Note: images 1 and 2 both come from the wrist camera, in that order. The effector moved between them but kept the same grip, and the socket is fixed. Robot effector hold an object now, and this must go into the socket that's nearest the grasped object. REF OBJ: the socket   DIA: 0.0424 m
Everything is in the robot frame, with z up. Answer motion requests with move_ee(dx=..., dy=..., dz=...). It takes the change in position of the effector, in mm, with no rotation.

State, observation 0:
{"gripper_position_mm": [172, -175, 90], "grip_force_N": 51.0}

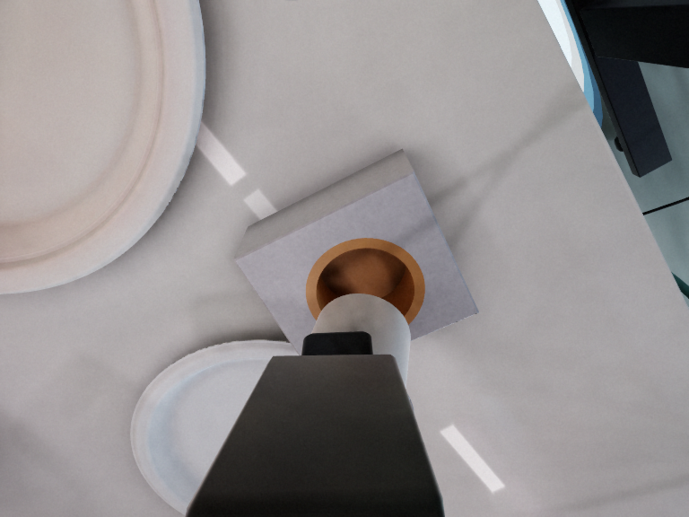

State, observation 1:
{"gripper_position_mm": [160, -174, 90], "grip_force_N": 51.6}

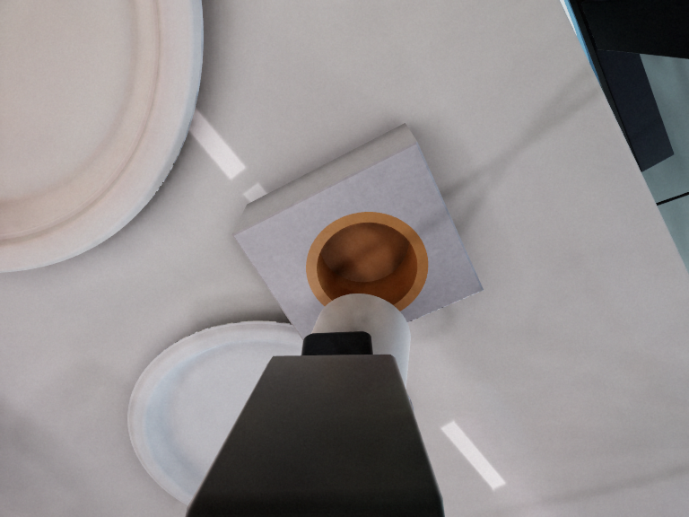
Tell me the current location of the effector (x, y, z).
[160, -174, 90]

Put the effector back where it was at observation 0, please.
move_ee(dx=12, dy=-1, dz=0)
